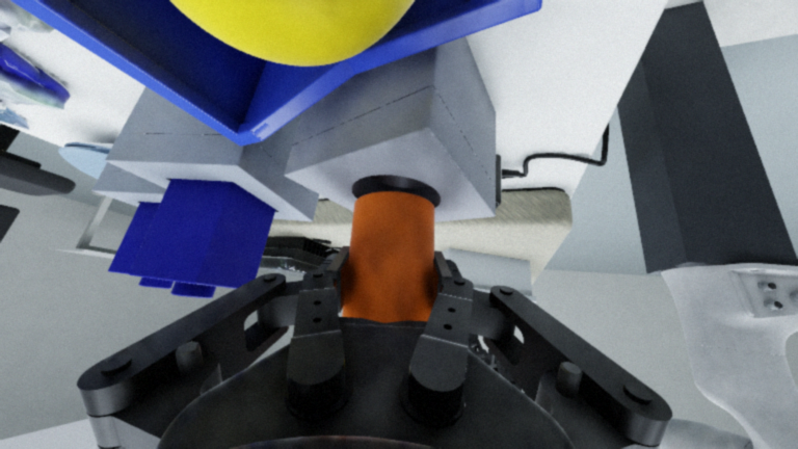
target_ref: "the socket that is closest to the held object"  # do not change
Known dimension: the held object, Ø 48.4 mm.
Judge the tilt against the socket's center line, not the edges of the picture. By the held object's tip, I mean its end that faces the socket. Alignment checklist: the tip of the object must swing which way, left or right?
right
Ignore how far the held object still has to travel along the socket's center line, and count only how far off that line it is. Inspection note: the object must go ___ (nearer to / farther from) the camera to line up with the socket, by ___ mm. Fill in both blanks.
Nearer to, 4.9 mm
